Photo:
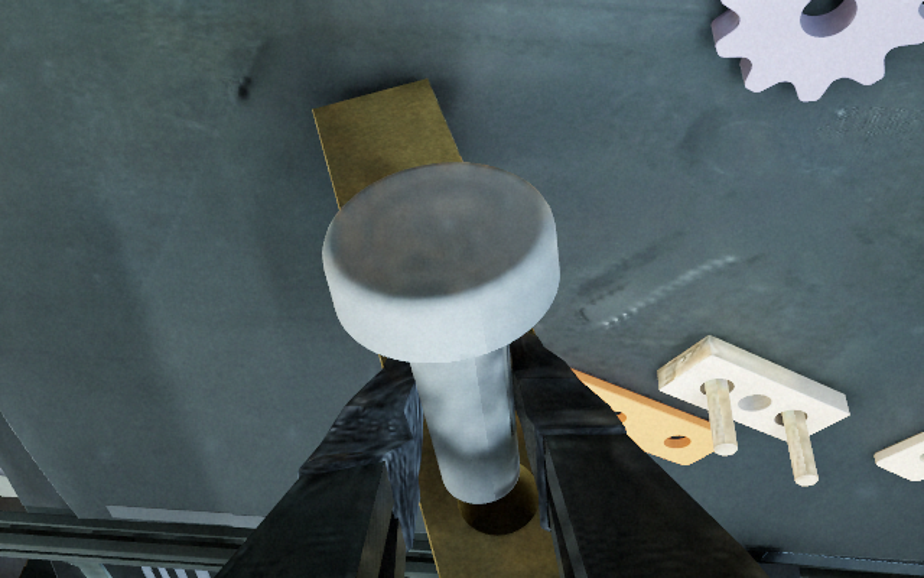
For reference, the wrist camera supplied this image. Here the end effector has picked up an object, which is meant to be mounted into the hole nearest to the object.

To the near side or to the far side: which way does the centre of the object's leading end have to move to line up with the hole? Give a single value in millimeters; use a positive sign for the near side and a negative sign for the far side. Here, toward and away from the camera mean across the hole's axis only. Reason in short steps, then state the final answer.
Leading end at [481, 471], hole at [498, 496]
Gap along the axis ≈ 15.4 mm
Pushed straight in, it lands at [488, 509]
Its miss has a component of 11.2 px to the near side
Scale that way ≈ 4.86 px/mm
Offset = 11.2 / 4.86 = 2.3 mm
=> -2.3
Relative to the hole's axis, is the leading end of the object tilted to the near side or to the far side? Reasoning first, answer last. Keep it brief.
If it were straight, the object would be seen about 28° from end-on
It's seen about 36° from end-on
Its rear end leans 36 - 28 = 8° to the far side, so its leading end points to the near side
=> Near side
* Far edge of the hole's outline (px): [491, 459]
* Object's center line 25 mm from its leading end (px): [463, 377]
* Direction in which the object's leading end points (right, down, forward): [0.12, 0.73, 0.67]
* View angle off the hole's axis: 26°
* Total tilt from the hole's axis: 9°
